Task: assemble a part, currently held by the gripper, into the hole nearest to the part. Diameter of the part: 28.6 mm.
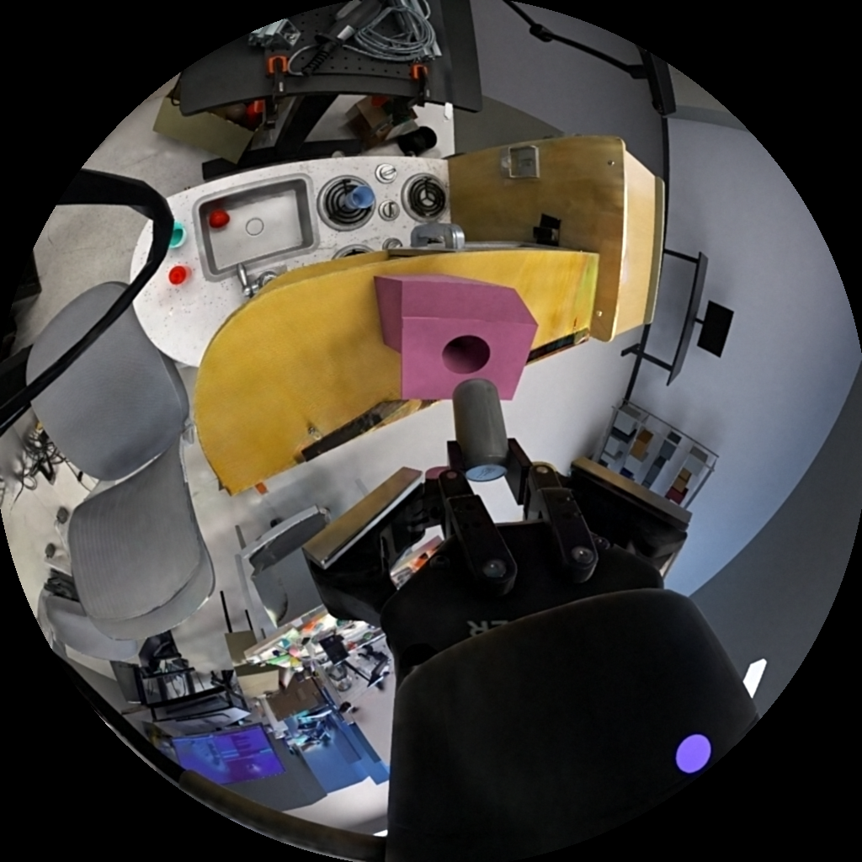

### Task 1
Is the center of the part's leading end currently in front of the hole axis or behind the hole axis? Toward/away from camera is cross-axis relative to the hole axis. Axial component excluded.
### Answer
behind
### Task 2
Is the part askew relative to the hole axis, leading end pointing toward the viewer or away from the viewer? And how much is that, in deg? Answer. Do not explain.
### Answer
6 deg toward
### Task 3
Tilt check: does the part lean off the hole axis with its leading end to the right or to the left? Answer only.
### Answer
right
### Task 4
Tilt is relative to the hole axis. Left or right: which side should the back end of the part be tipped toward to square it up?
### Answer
Right
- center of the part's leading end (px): [474, 392]
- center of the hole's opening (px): [466, 355]
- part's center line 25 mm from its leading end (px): [479, 426]
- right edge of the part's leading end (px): [497, 388]
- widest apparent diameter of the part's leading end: 45 px
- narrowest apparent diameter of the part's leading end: 28 px
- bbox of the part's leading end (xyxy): [452, 377, 497, 405]
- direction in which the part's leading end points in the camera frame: [-0.03, -0.85, 0.52]
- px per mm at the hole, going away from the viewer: 1.2
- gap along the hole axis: 27.2 mm
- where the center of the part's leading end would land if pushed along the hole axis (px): [468, 364]
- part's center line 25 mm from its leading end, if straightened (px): [481, 423]
